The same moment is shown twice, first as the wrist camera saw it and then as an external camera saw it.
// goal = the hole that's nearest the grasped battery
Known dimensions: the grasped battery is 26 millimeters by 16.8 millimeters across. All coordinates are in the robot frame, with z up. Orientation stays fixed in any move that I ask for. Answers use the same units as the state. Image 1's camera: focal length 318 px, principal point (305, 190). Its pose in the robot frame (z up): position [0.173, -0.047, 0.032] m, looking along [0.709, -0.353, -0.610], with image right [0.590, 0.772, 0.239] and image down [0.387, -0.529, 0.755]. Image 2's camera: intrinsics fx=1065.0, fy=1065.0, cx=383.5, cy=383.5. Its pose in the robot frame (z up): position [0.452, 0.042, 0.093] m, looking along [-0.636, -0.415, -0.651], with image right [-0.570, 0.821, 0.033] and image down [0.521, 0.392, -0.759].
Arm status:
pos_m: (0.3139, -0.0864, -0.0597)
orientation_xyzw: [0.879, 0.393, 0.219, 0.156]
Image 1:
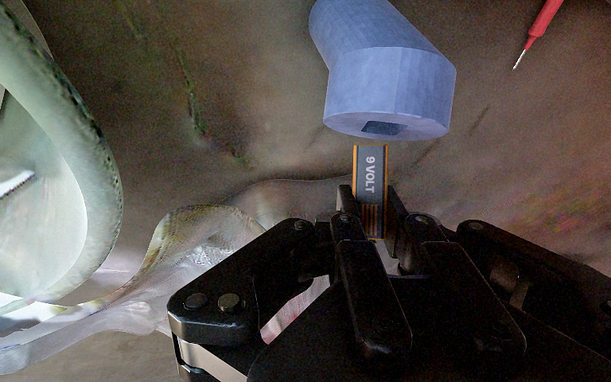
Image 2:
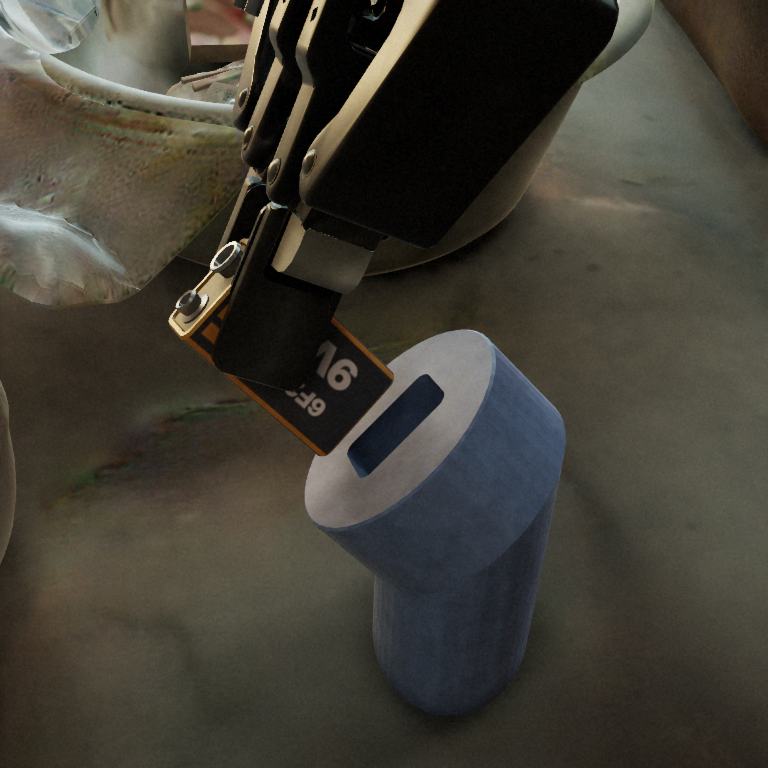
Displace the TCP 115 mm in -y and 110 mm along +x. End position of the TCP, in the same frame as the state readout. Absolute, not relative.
(0.4239, -0.2014, -0.0597)
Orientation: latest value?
[0.879, 0.393, 0.219, 0.156]
